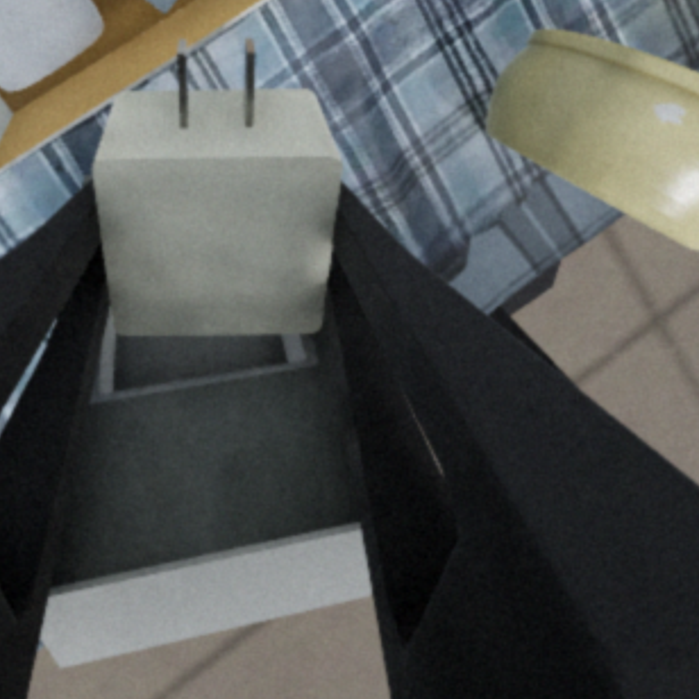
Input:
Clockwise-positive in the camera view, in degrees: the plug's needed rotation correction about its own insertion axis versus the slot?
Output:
-7°
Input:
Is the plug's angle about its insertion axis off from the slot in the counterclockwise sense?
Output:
No.
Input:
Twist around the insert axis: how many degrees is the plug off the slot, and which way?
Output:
7°, clockwise
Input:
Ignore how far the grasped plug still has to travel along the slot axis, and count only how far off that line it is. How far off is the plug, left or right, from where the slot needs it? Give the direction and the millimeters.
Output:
4.5 mm right
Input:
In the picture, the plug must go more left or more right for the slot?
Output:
More left
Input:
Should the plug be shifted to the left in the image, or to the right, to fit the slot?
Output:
It should be shifted to the left.
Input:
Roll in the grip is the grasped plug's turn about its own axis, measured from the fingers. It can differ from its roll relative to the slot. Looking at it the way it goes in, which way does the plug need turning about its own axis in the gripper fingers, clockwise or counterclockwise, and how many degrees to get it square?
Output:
3° clockwise
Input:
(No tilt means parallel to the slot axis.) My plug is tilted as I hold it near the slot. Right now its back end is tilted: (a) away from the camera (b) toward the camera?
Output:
a
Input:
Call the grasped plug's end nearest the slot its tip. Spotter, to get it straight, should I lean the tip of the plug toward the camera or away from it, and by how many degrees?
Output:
Away from the camera, 4°
